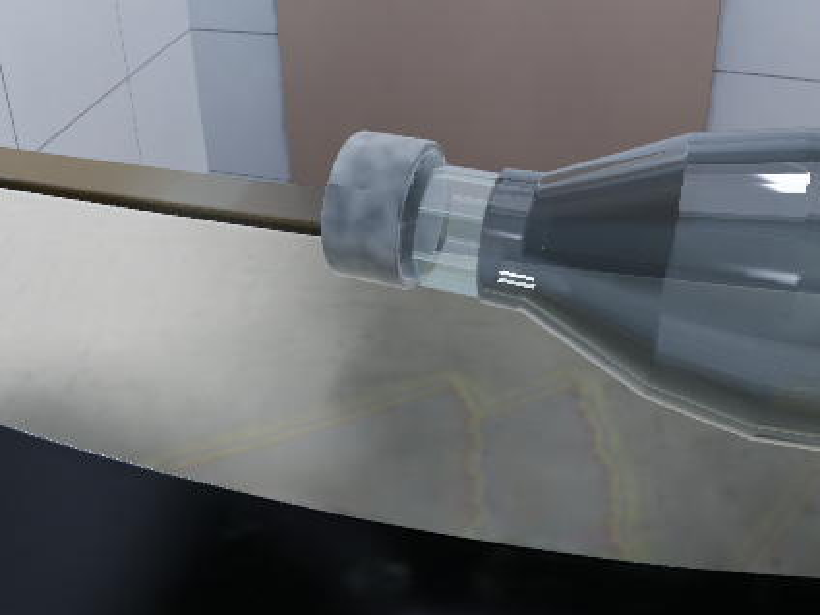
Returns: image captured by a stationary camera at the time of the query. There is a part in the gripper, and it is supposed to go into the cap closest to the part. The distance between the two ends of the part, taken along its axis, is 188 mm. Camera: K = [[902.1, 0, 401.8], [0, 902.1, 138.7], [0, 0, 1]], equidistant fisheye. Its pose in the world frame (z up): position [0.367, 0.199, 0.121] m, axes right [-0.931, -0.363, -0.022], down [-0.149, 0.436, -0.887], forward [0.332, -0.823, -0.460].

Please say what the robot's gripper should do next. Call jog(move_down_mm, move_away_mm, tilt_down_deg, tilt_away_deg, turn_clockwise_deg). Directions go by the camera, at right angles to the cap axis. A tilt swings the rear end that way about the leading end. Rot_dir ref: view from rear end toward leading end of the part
jog(-1.2, 1.5, 0, 0, 0)
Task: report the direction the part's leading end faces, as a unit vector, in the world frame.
[1.00, 0.01, 0.00]
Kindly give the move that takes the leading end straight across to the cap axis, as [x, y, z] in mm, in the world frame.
[0.0, -1.9, 0.2]
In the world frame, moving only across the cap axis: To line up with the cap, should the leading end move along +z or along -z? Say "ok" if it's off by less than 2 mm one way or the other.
ok
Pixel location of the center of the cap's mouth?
(423,216)
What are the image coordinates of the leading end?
(433,224)
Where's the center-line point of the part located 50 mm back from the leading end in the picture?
(698,270)
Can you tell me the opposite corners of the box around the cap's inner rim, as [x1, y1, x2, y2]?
[399, 151, 444, 280]
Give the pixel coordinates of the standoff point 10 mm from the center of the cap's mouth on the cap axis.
(473,225)
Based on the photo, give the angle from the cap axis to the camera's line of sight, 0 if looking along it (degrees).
72.7°
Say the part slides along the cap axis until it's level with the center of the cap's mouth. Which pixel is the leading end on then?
(419,222)
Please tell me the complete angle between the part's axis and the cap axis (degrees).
0.4°
